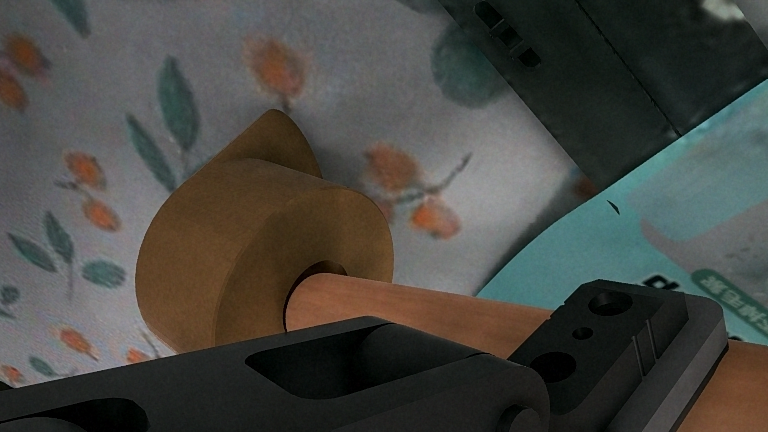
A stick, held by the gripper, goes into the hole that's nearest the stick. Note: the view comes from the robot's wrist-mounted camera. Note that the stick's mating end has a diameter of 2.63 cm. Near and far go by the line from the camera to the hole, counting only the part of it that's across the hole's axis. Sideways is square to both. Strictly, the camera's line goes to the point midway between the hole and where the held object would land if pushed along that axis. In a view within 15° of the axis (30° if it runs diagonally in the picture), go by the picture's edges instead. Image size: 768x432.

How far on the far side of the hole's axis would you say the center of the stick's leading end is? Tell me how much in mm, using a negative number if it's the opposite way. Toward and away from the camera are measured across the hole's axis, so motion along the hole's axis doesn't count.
-1.6
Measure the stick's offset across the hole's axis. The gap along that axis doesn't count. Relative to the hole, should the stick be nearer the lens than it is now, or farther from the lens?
Farther
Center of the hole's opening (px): (317, 302)
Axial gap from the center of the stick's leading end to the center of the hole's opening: 3.1 mm
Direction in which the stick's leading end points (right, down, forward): [-0.66, -0.02, 0.75]
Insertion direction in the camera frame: [-0.75, -0.26, 0.61]
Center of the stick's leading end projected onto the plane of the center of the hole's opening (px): (310, 308)
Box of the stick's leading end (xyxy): [283, 273, 347, 351]
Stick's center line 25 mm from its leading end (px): (366, 325)
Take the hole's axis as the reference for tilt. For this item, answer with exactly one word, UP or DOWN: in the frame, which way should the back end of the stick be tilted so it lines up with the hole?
DOWN
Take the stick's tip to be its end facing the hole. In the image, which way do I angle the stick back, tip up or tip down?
Tip up
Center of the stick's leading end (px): (317, 312)
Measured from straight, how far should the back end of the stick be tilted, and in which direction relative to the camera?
15°, away from the camera
